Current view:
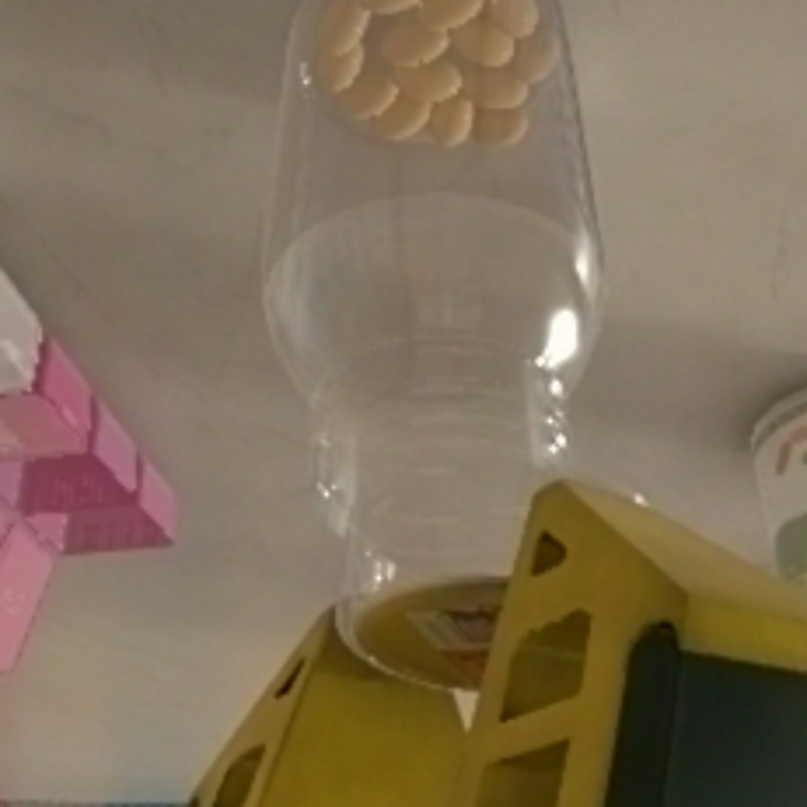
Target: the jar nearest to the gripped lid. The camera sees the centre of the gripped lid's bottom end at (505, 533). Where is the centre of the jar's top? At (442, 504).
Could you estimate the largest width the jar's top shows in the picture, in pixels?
259 px

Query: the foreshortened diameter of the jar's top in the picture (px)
118 px

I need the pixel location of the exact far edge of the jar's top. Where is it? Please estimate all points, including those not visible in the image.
(447, 557)

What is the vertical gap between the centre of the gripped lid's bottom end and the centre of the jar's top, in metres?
0.0061 m

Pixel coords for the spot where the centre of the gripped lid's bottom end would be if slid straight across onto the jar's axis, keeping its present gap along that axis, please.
(443, 546)

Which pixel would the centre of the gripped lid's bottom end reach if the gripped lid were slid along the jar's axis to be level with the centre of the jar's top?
(502, 490)

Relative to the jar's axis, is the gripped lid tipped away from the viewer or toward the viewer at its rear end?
toward

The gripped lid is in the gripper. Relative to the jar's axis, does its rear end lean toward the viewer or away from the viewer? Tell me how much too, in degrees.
toward, 2°

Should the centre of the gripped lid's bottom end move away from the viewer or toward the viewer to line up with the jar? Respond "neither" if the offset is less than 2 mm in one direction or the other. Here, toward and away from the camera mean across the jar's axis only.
away

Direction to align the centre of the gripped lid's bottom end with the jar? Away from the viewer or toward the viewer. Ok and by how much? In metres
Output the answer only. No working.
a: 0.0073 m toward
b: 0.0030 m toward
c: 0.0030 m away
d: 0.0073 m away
c

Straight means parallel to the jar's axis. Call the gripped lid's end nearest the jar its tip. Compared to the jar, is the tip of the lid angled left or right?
Right.
